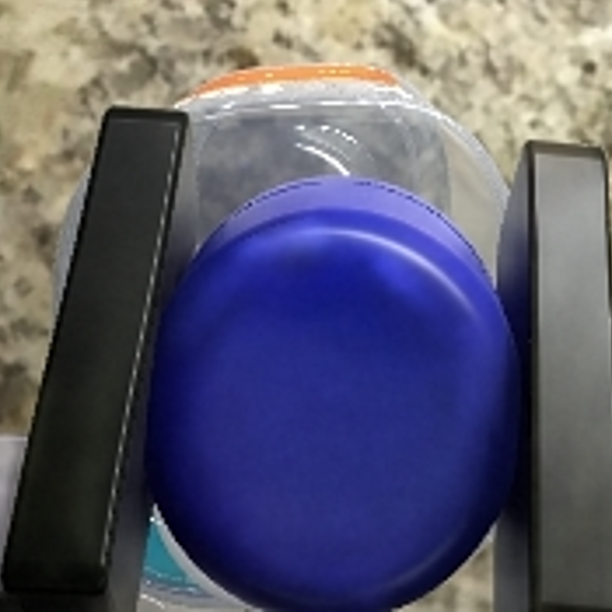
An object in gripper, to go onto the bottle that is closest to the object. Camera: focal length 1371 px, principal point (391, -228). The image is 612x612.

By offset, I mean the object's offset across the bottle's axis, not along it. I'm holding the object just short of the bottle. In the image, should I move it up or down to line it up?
down
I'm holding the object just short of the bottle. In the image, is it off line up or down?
up
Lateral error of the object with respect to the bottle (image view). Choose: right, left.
Right
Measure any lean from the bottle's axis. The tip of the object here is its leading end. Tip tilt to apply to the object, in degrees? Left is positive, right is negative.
+2°
